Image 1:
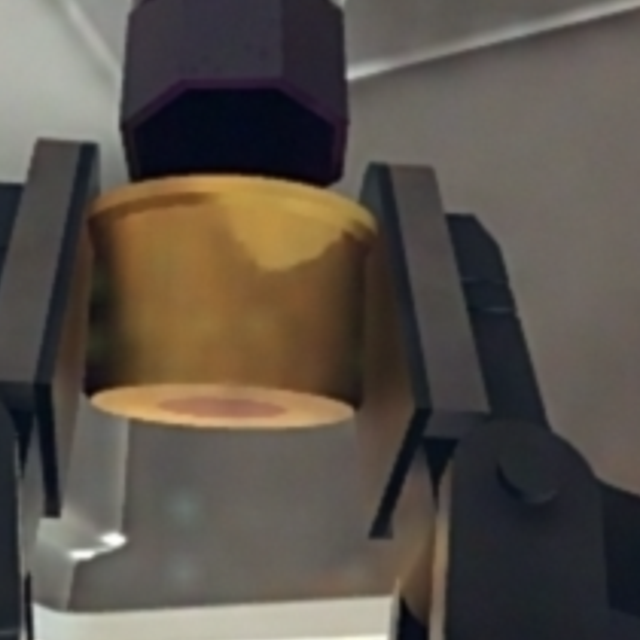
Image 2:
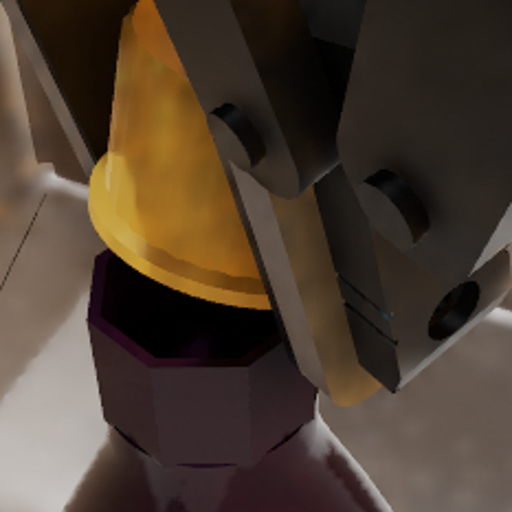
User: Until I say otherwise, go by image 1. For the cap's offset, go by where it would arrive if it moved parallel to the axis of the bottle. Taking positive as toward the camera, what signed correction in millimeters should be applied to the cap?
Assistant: +6 mm

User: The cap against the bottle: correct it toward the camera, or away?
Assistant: toward the camera

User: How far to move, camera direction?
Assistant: 6 mm toward the camera.

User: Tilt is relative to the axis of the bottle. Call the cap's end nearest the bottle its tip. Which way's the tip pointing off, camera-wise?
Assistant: Toward the camera.

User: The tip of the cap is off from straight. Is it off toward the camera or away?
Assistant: toward

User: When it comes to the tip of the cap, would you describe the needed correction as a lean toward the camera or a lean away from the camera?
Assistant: Away
